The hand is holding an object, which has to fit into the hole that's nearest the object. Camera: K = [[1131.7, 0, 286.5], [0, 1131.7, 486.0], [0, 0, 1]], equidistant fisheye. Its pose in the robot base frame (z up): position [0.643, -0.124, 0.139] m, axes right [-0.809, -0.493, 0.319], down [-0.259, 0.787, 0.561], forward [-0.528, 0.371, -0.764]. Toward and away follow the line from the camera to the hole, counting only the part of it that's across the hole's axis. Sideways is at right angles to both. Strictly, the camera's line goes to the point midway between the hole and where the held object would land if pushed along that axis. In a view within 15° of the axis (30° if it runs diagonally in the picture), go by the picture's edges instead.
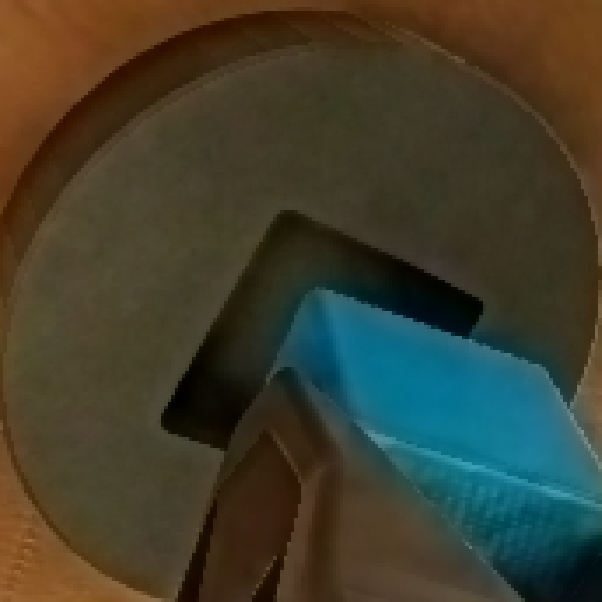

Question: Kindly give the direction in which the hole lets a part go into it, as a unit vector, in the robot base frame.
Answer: [0.00, 0.00, -1.00]
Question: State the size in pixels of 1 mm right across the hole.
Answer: 7.7
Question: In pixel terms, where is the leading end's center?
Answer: x=380, y=430
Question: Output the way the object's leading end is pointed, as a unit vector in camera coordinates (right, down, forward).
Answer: [-0.10, -0.57, 0.82]
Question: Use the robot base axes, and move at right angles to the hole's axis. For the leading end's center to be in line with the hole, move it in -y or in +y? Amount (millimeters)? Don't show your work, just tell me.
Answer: +y, 2 mm
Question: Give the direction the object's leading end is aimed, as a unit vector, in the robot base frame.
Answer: [-0.21, -0.09, -0.97]
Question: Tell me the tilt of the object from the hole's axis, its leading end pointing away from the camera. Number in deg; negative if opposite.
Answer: 8
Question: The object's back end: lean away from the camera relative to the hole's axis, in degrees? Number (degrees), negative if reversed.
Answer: -8
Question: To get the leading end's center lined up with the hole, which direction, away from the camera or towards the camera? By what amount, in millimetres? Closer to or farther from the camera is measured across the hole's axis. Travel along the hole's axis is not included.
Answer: away, 4 mm
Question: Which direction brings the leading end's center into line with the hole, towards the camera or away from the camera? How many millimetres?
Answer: away, 4 mm
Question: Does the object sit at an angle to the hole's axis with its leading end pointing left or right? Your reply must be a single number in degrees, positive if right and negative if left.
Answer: 10
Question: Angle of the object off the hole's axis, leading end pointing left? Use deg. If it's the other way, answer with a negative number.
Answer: -10
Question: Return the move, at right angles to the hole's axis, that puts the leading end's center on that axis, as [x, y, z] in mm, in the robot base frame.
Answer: [-3.2, 2.1, 0.0]
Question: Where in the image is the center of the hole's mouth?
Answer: x=326, y=363
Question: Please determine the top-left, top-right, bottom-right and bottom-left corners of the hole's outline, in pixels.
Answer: x=281, y=204, x=489, y=303, x=363, y=496, x=154, y=428
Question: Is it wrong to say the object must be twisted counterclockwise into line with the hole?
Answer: Yes
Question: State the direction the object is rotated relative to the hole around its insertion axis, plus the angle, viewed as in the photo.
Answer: counterclockwise, 8°
